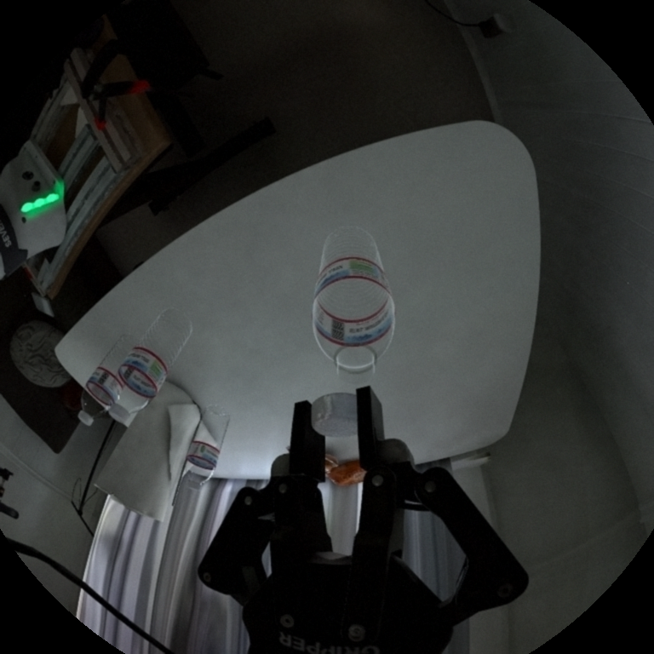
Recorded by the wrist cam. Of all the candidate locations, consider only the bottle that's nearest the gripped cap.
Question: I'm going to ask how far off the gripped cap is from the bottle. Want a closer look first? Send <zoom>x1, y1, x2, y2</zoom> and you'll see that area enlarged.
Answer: <zoom>280, 300, 420, 440</zoom>
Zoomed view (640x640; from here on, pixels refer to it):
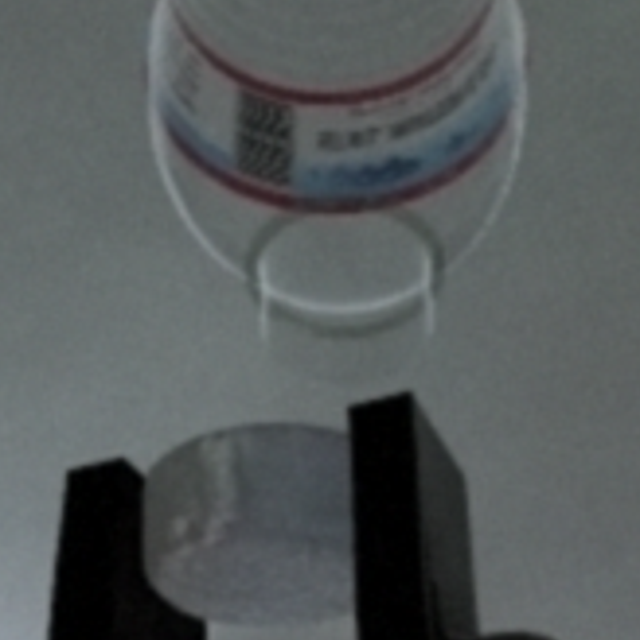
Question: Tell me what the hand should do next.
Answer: Swing the gripped cap's rear end 2 degrees left and 5 degrees closer to the camera, pivoting on its leading end. Shift the gripped cap 8.9 mm right and 6.5 mm farther from the camera. Then slide it straight on.
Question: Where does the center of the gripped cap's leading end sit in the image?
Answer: (273, 488)
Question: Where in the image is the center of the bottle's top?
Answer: (347, 329)
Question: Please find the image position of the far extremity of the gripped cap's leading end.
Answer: (275, 544)
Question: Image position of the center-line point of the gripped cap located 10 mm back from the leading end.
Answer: (274, 568)
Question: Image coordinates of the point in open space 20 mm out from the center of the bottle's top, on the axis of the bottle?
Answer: (350, 452)
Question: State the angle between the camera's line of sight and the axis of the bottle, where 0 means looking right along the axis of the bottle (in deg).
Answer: 48 degrees
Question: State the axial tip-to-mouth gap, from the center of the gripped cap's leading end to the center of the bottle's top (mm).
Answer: 29.6 mm
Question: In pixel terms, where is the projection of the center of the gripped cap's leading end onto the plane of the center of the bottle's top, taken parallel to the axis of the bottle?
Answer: (277, 295)
